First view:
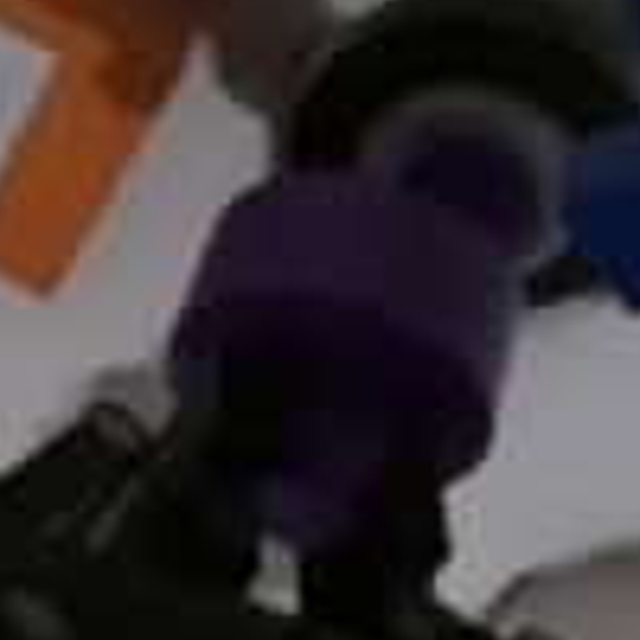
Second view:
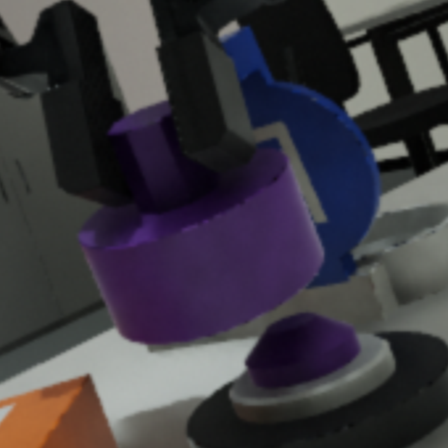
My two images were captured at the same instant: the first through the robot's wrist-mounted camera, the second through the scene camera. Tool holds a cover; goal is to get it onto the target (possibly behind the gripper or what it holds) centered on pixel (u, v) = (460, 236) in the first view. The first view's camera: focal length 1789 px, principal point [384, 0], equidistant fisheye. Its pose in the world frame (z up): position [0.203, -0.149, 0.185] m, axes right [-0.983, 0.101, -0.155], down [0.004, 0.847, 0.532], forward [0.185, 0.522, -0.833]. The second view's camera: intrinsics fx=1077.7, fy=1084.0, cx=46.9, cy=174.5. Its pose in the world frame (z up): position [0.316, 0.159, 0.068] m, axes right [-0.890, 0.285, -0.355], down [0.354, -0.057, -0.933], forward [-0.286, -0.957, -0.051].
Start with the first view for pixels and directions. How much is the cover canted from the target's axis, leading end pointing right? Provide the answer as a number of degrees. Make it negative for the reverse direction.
3
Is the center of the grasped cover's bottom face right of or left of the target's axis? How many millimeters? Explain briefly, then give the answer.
Leading end at [363, 283], target at [460, 236]
Gap along the axis ≈ 10.5 mm
Pushed straight on, it lands at [378, 226]
Its miss has a component of 82.7 px left
Scale that way ≈ 8.25 px/mm
Offset = 82.7 / 8.25 = 10.0 mm
=> 10.0 mm left
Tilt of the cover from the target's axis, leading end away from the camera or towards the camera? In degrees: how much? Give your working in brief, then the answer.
If it were straight, the cover would be seen about 43° from end-on
It's seen about 52° from end-on
Its tail end leans 52 - 43 = 9° away from the camera, so its leading end points towards the camera
=> 9° towards
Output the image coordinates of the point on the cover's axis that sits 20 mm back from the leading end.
[321, 418]
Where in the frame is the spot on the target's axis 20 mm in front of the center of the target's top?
[438, 349]
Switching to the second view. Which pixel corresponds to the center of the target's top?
[290, 322]
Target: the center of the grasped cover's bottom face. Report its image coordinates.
[218, 288]
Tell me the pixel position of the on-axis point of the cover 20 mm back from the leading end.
[176, 184]
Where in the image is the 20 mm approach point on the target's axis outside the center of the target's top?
[251, 215]
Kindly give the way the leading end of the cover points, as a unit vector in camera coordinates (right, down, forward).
[0.39, 0.90, 0.21]
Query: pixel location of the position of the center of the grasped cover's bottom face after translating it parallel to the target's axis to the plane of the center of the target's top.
[239, 344]
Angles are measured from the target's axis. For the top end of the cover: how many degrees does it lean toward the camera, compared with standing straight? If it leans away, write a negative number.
+9°
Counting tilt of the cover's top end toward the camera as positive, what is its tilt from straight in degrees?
9°
